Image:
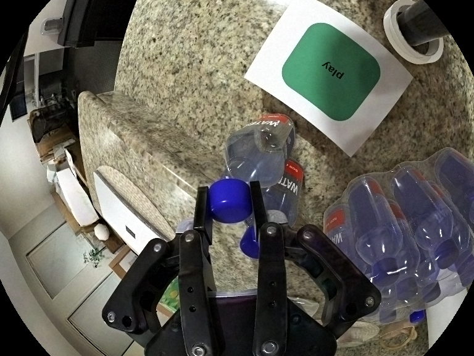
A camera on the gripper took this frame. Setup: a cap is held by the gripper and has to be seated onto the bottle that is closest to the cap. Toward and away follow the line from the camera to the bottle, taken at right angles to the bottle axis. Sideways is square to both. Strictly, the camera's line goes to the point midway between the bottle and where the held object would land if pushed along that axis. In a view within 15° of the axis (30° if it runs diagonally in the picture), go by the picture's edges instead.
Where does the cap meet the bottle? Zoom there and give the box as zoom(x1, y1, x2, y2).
zoom(170, 130, 270, 230)
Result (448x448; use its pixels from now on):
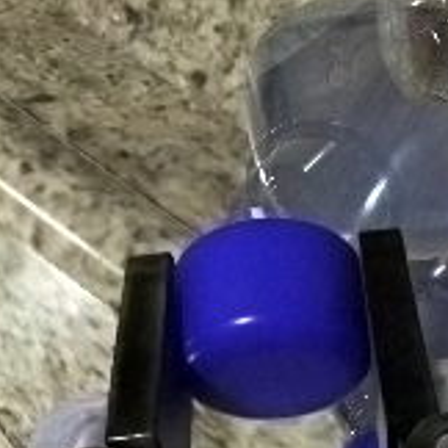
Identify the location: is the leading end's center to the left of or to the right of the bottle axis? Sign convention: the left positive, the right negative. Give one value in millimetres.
-1.5
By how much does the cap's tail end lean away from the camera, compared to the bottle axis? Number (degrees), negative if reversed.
3
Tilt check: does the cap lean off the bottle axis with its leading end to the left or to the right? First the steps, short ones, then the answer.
Leading end at x=267, y=278
20 mm back along its center line: x=274, y=385
If it were straight, that would be at x=209, y=349
The difference has a component of 74.1 px to the right
At about 6.78 px/mm, that's 74.1 / 6.78 = 10.9 mm
Its tail end leans asin(10.9 / 20) = 33° that way, so its leading end points to the left
Answer: left
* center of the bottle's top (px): x=292, y=233
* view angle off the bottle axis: 38 degrees
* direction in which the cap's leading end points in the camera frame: [-0.08, -0.75, 0.65]
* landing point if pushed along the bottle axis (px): x=294, y=244
